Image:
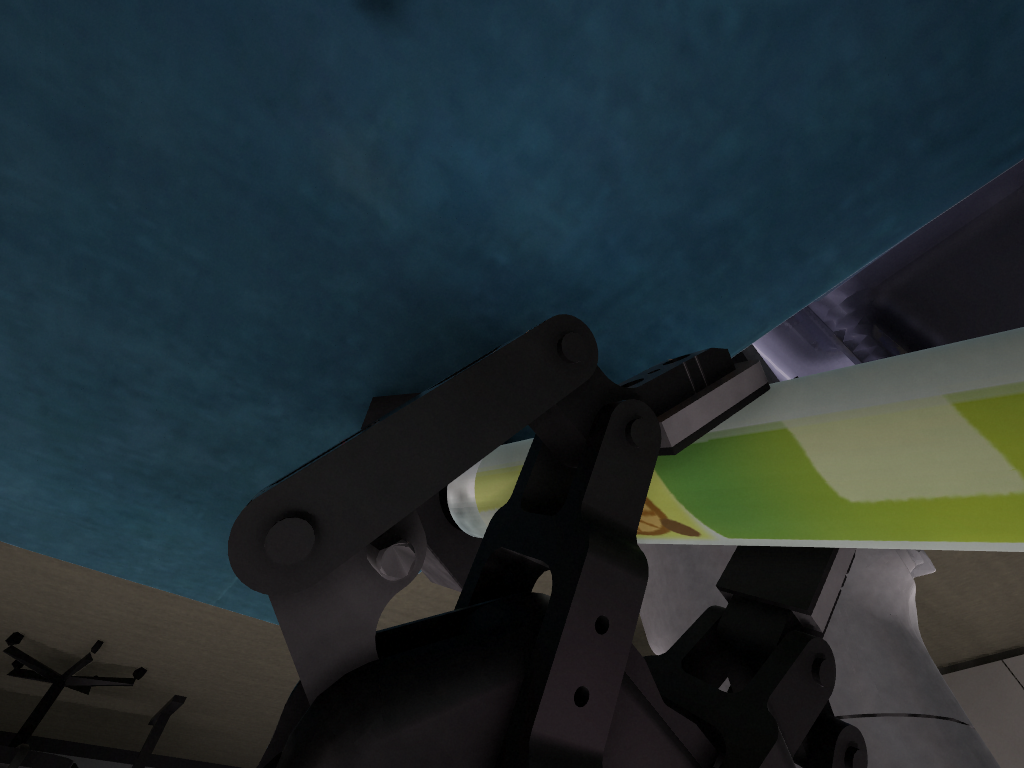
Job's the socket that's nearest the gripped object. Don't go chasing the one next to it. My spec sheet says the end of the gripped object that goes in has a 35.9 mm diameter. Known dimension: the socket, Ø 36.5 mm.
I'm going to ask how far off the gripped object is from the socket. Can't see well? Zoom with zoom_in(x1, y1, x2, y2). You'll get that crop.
zoom_in(380, 258, 890, 768)
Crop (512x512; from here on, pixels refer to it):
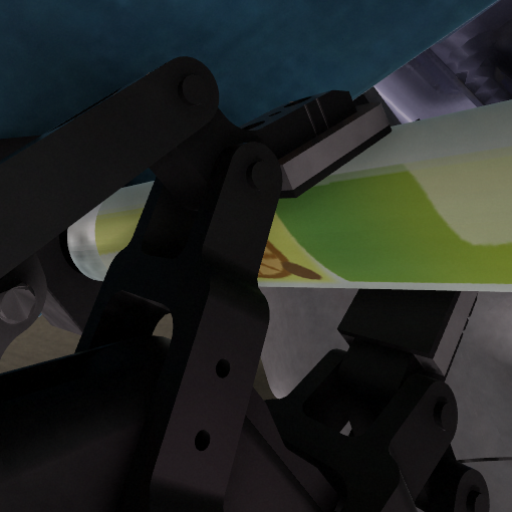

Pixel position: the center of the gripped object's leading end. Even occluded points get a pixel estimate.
(100, 236)

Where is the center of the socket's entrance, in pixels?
(93, 234)

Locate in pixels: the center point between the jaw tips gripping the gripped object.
(390, 183)

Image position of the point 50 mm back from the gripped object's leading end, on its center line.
(184, 228)

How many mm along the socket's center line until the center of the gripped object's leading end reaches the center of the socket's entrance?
17.8 mm

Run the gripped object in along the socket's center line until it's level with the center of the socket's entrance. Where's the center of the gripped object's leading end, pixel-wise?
(79, 236)

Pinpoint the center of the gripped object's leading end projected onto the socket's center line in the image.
(115, 234)

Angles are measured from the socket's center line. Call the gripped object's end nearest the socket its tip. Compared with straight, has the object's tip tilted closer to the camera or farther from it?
Closer to the camera.

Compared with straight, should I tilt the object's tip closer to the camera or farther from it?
Farther from the camera.

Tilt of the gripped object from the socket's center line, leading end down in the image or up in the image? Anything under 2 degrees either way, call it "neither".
Down

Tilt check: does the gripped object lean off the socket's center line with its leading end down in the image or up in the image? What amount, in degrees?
Down, 3.3 degrees

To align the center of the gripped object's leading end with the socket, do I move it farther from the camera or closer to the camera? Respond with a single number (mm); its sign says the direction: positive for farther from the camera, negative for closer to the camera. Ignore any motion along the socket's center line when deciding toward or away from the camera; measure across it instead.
7.8

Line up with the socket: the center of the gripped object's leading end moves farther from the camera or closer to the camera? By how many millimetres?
Farther, 7.8 mm
